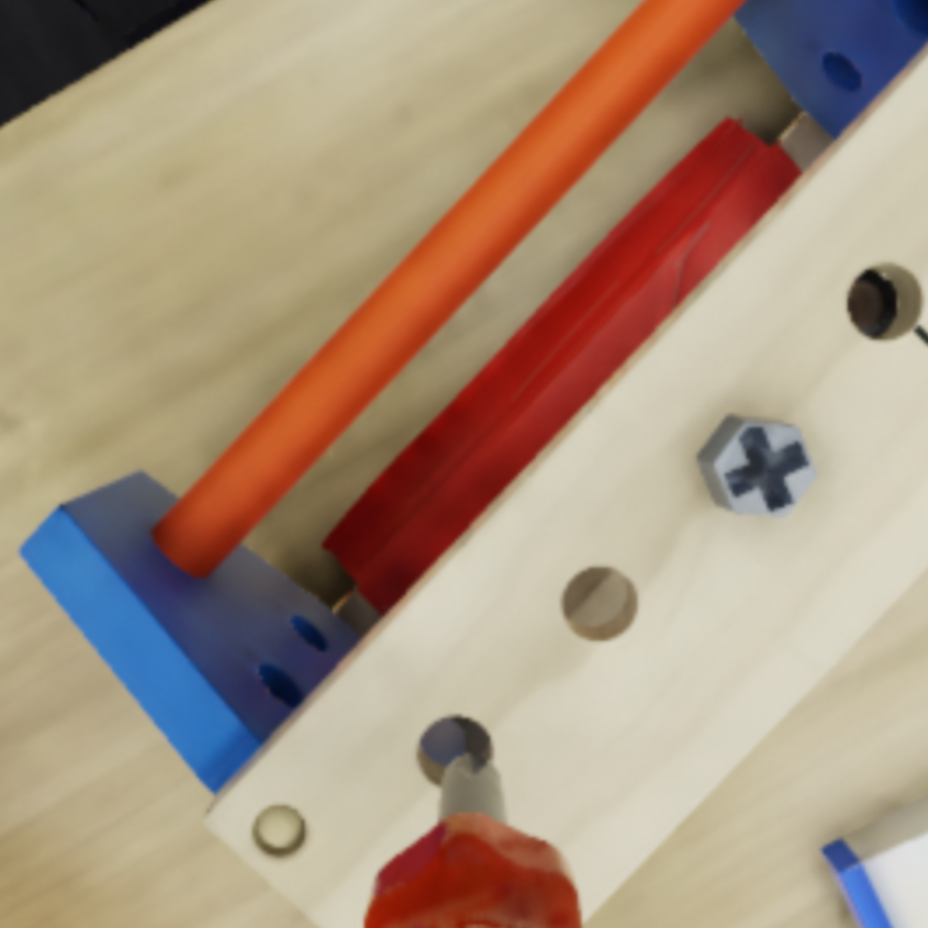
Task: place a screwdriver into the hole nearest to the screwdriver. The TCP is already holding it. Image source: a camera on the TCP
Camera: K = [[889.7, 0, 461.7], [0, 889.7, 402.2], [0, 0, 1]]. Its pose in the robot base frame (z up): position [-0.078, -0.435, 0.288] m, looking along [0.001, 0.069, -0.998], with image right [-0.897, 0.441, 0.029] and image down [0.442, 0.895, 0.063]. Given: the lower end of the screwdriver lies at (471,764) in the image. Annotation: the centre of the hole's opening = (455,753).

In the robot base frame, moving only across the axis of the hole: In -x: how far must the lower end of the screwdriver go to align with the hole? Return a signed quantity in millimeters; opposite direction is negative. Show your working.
Move right ≈ -2.7 mm, along [-0.92, 0.38, 0.00]
Move away from the camera ≈ 5.9 mm, along [0.38, 0.92, 0.00]
x: -2.7 × -0.92 + 5.9 × 0.38 = 4.7 mm
Final answer: -4.7

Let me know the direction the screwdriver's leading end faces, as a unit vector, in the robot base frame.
[0.03, 0.12, -0.99]

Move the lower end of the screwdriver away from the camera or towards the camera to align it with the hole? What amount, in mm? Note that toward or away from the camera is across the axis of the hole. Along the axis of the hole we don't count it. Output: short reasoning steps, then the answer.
Leading end at (471,764), hole at (455,753)
Gap along the axis ≈ 17.6 mm
Pushed straight in, it lands at (467,722)
Its miss has a component of 29.7 px towards the camera
Scale that way ≈ 5.0 px/mm
Offset = 29.7 / 5.0 = 5.9 mm
Final answer: Away, 5.9 mm

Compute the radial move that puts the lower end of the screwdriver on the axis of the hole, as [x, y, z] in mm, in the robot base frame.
[4.8, 4.5, 0.0]

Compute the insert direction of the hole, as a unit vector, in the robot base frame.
[0.00, 0.00, -1.00]

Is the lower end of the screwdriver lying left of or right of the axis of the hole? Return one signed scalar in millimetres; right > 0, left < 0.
2.7

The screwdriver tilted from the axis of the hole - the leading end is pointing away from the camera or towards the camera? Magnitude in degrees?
Away, 7°

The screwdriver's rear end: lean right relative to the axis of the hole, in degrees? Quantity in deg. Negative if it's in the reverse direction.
-1
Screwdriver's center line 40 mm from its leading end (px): (474,870)
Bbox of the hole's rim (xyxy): [417, 716, 493, 789]
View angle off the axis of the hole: 25°
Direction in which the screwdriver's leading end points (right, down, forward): [0.00, 0.06, 1.00]
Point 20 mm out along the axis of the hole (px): (458,805)
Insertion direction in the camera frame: [-0.03, -0.06, 1.00]
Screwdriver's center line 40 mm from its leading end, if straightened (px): (483,908)
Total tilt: 7°
